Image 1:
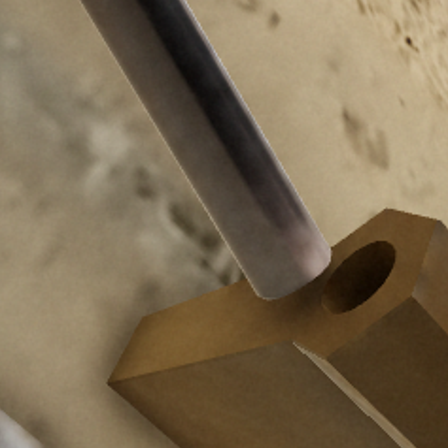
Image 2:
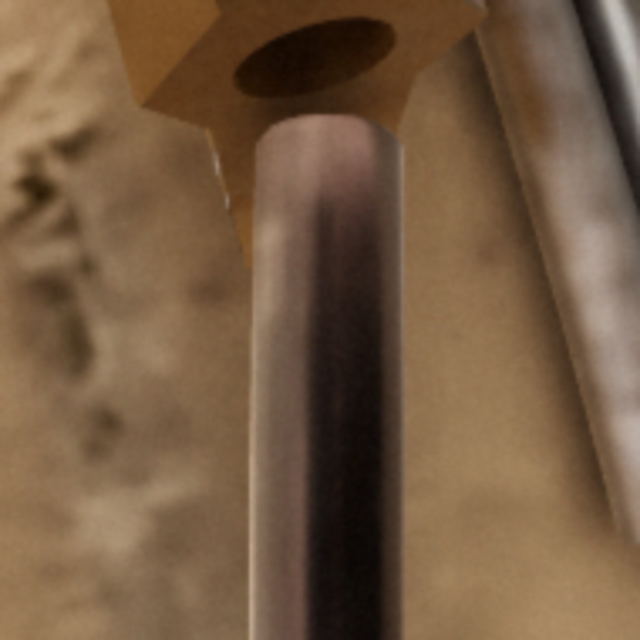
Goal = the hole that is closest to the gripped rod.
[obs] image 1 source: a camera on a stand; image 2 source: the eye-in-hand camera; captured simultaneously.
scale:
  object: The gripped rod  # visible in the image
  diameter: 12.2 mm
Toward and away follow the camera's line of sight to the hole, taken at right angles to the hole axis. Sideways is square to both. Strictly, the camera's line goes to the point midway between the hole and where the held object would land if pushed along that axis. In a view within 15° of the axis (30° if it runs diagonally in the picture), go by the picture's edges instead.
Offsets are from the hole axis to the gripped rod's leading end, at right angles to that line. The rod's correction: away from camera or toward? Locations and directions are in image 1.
Toward the camera.
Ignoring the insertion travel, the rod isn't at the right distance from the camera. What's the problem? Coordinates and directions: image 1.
It's too far from the camera.
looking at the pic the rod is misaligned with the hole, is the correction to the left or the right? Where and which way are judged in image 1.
to the right
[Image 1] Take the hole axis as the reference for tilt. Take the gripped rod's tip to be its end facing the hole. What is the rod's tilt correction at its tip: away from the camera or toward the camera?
The tip needs 11° away from the camera.
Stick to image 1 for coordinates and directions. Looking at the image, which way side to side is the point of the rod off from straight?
Left
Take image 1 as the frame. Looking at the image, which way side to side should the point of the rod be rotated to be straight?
Right
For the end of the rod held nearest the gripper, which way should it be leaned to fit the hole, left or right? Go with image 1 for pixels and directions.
left
